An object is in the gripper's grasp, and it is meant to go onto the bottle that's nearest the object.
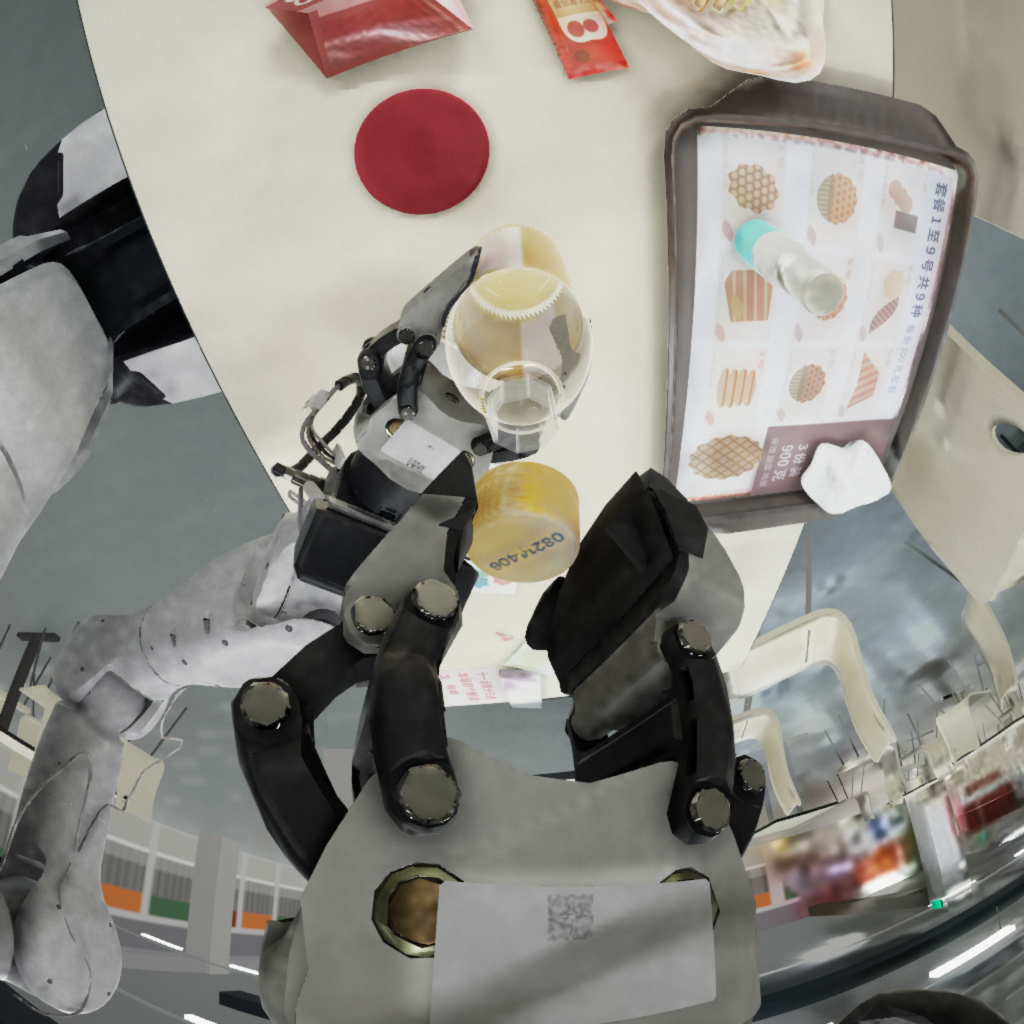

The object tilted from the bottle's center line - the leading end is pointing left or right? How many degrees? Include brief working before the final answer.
Leading end at [524, 501]
10 mm back along its center line: [522, 529]
If it were straight, that would be at [525, 529]
The difference has a component of 2.7 px left
At about 3.95 px/mm, that's 2.7 / 3.95 = 0.7 mm
Its rear end leans asin(0.7 / 10) = 4° that way, so its leading end points right
Answer: 4 degrees right
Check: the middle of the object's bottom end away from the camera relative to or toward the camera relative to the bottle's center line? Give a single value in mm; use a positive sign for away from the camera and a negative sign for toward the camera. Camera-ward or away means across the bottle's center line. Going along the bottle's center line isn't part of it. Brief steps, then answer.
Leading end at [524, 501], bottle at [522, 425]
Gap along the axis ≈ 38.0 mm
Pushed straight on, it lands at [520, 418]
Its miss has a component of 6.9 px toward the camera
Scale that way ≈ 2.5 px/mm
Offset = 6.9 / 2.5 = 2.8 mm
Answer: -2.8
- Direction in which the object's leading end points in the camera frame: [0.05, -0.72, 0.69]
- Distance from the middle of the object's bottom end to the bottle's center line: 2.9 mm
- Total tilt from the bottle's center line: 4 degrees
